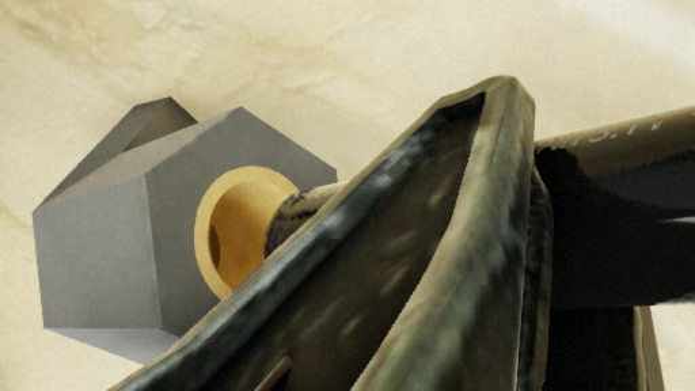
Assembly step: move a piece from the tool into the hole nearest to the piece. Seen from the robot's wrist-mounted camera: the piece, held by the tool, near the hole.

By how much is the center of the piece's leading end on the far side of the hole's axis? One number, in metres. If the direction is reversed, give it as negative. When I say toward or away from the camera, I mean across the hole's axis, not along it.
-0.0026
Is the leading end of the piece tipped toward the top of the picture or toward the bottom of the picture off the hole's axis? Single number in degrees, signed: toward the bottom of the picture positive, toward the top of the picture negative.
-1
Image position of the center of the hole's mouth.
[259, 239]
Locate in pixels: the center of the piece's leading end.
[308, 251]
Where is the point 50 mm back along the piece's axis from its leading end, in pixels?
[622, 218]
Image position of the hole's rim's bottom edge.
[267, 298]
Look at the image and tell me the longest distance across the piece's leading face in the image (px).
121 px
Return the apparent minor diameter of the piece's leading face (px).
95 px
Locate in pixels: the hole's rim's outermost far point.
[305, 233]
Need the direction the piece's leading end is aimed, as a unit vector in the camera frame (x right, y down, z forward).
[-0.66, 0.12, 0.74]
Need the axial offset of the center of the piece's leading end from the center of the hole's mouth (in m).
0.0157 m
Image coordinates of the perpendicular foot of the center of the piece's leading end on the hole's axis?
[319, 230]
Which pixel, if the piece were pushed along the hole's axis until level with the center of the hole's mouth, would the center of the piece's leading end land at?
[248, 258]
